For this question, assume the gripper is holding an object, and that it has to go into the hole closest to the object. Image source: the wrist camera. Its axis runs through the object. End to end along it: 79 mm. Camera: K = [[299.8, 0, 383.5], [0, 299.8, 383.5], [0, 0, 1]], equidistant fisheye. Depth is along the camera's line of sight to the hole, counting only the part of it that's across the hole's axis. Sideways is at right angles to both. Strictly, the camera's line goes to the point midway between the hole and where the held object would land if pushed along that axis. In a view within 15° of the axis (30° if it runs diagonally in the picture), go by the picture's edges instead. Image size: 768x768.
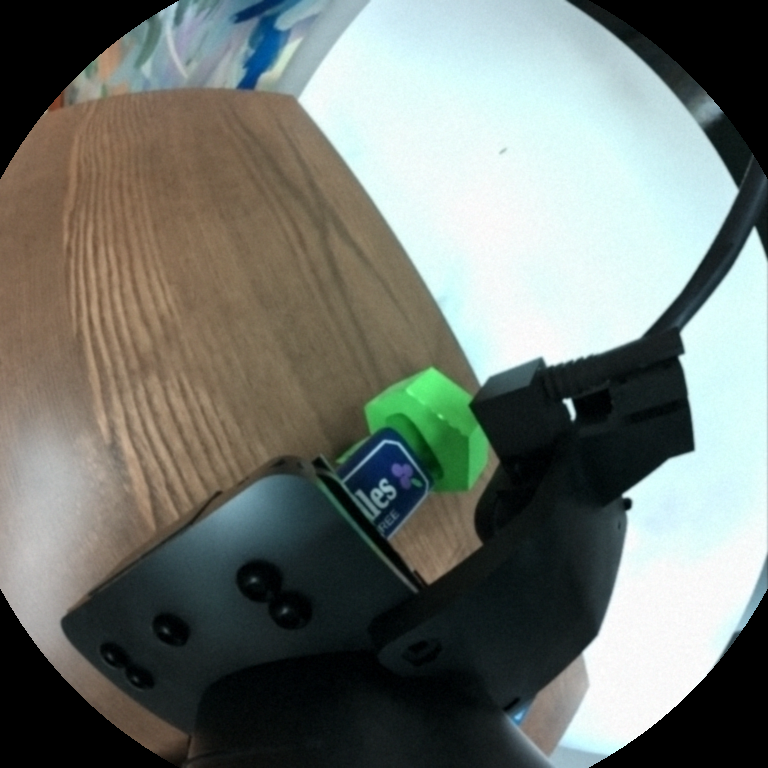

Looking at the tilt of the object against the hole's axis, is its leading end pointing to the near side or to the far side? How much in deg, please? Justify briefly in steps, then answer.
Leading end at (407, 457)
30 mm back along its center line: (367, 499)
If it were straight, that would be at (369, 496)
The difference has a component of 3.4 px to the far side
At about 0.84 px/mm, that's 3.4 / 0.84 = 4.0 mm
Its tail end leans asin(4.0 / 30) = 8° that way, so its leading end points to the near side
Answer: near side, 8°

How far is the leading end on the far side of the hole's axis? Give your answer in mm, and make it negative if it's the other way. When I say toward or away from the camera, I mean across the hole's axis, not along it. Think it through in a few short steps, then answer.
Leading end at (407, 457), hole at (414, 448)
Gap along the axis ≈ 3.4 mm
Pushed straight in, it lands at (410, 453)
Its miss has a component of 5.8 px to the far side
Scale that way ≈ 1.14 px/mm
Offset = 5.8 / 1.14 = 5.1 mm
Answer: 5.1

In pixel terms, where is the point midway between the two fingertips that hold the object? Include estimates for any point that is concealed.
(309, 543)

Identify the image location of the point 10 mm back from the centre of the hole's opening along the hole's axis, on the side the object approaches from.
(402, 461)

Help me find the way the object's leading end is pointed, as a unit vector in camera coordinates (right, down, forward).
[0.64, -0.55, 0.54]

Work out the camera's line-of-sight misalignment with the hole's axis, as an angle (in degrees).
54°
